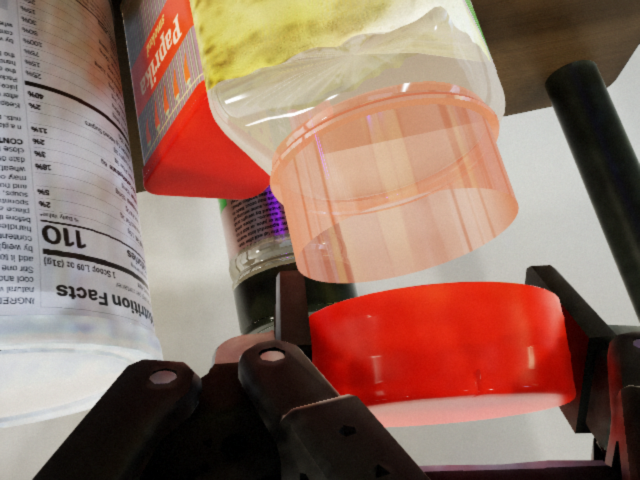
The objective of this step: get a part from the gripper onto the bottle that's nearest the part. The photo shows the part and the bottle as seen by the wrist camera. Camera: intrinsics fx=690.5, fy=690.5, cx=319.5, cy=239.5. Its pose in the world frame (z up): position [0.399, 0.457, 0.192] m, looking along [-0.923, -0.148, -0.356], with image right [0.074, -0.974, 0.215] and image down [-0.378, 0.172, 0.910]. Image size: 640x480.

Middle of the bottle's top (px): [385, 166]
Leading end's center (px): [427, 318]
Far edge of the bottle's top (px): [397, 208]
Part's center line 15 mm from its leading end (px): [436, 388]
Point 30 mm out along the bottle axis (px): [421, 292]
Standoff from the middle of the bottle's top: 34 mm
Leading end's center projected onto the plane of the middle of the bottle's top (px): [388, 182]
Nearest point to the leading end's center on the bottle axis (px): [426, 309]

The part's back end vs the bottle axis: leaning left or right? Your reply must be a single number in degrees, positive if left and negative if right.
9

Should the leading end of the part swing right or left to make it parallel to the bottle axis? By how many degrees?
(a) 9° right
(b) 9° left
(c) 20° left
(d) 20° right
b

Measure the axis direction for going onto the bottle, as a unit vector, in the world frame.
[0.00, 0.00, -1.00]

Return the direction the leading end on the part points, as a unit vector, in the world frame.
[0.03, -0.15, -0.99]

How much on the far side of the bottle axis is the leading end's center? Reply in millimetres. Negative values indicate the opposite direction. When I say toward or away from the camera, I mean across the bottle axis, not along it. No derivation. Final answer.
9
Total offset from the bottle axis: 9 mm
